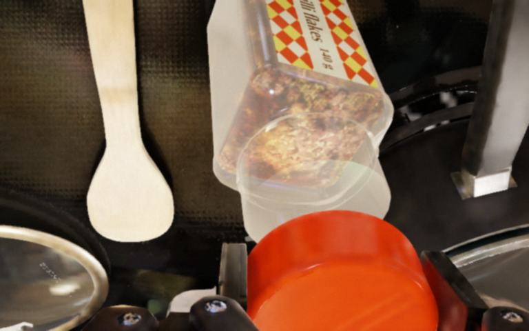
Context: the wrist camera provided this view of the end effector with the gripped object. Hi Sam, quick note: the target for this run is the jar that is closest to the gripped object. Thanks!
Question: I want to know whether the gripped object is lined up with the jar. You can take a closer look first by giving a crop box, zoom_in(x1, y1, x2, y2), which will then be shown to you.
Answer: zoom_in(110, 11, 430, 331)
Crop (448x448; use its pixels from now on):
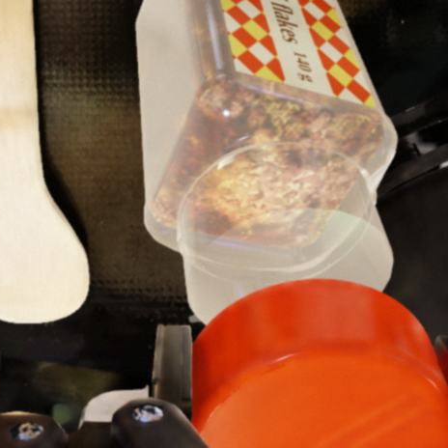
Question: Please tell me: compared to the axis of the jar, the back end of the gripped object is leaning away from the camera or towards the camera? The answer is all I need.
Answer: towards
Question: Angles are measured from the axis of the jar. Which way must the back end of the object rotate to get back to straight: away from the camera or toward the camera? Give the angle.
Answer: Away from the camera, 19°
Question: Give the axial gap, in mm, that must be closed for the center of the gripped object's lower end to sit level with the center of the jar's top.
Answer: 25.3 mm
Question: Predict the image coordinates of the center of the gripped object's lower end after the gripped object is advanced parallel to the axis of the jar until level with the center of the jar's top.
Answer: (287, 296)
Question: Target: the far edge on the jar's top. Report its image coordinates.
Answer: (303, 339)
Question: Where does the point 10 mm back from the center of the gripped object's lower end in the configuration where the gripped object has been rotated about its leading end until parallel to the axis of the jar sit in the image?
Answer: (317, 424)
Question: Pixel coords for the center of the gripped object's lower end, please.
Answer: (308, 384)
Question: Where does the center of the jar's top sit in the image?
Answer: (290, 282)
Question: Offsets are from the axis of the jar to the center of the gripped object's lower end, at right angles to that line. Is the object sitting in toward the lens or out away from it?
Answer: out
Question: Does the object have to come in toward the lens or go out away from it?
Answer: in
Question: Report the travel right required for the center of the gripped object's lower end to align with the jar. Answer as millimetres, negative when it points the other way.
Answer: 1.4
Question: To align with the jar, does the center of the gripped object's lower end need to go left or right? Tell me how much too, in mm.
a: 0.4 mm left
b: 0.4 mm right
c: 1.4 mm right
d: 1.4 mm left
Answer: c
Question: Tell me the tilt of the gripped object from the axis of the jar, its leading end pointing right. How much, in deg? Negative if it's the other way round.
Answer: 1
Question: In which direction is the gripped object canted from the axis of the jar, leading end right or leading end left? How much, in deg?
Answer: 1 deg right
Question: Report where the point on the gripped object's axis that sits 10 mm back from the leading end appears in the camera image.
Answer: (314, 415)
